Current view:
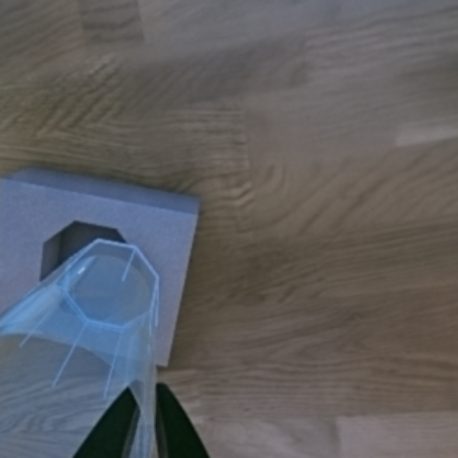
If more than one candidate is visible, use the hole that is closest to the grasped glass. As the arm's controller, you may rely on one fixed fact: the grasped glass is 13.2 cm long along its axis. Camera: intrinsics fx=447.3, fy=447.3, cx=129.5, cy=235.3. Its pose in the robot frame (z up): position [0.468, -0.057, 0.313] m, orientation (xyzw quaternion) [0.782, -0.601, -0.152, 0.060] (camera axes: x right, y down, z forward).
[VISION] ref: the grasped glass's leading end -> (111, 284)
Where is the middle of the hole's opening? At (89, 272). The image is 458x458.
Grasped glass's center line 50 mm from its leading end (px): (92, 321)
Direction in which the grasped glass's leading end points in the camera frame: [0.15, -0.29, 0.95]
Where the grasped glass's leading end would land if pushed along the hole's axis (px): (112, 282)
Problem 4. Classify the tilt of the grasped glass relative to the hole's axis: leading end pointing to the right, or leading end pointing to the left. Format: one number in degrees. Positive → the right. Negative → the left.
-0.6
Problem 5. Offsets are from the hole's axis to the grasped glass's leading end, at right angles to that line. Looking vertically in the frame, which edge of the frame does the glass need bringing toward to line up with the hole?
The top edge
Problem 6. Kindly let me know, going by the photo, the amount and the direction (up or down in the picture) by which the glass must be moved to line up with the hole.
Up, 6 mm
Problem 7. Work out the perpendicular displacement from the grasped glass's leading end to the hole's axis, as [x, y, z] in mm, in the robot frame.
[2.7, 16.0, 0.0]
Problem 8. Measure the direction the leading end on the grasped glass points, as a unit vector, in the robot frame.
[0.01, 0.01, -1.00]
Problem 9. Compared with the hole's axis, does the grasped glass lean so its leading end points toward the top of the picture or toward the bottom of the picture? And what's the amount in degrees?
Up, 0.5°
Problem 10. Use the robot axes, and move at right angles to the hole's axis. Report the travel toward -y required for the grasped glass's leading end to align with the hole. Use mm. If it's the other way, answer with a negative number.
-16
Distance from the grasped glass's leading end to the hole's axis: 16 mm
